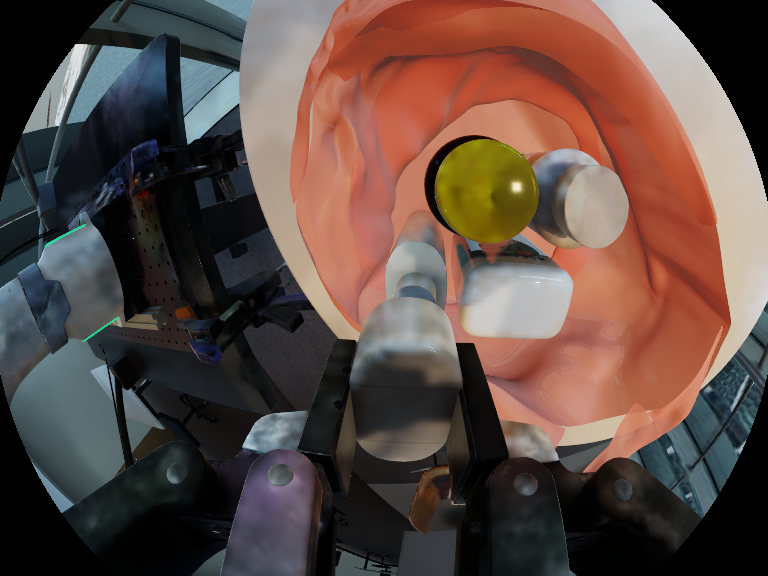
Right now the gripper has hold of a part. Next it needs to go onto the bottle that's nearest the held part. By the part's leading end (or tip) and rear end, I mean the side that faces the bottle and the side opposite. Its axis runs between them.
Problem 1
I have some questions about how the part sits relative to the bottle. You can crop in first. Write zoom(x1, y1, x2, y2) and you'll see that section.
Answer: zoom(310, 260, 510, 460)
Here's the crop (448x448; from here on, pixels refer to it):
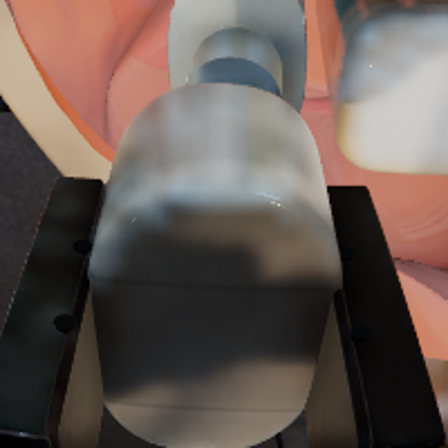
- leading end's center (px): (212, 235)
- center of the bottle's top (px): (231, 102)
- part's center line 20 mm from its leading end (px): (209, 350)
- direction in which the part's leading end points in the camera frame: [0.07, -0.40, 0.91]
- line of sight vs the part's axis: 40 degrees
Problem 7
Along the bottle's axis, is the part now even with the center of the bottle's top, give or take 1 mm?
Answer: no
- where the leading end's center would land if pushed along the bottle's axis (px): (231, 110)
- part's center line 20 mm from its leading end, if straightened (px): (193, 352)
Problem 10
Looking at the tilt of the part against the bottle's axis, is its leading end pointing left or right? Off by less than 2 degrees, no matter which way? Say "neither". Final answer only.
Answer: left
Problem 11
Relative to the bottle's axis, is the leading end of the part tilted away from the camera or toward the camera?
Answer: away
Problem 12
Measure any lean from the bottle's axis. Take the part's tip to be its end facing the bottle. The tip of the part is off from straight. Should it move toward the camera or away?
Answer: toward
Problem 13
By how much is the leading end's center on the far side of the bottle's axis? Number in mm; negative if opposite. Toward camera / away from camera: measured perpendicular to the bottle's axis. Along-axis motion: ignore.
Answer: 1.7
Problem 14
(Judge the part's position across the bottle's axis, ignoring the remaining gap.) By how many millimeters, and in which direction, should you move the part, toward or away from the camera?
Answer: 1.7 mm toward the camera
